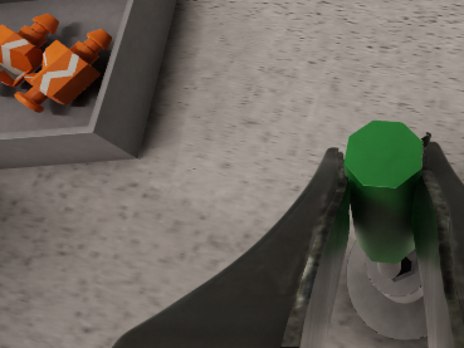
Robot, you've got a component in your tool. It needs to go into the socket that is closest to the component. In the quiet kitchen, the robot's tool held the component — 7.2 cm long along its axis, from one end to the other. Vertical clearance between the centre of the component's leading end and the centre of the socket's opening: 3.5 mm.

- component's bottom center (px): [389, 274]
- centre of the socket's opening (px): [398, 259]
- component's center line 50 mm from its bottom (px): [386, 201]
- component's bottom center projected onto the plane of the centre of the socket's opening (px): [390, 275]
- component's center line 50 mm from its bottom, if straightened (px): [371, 249]
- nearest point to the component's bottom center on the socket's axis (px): [397, 257]

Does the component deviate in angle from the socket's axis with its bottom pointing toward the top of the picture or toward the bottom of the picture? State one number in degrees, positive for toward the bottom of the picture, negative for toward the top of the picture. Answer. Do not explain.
12.8

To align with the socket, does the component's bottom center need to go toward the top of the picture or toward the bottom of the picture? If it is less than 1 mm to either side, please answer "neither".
up

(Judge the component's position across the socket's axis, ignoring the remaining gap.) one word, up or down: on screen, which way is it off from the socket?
down

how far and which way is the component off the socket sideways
2.4 mm left

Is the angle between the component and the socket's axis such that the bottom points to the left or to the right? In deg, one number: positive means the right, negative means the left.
-3.6

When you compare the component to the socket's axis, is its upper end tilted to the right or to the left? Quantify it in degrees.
right, 3.6°
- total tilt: 13.3°
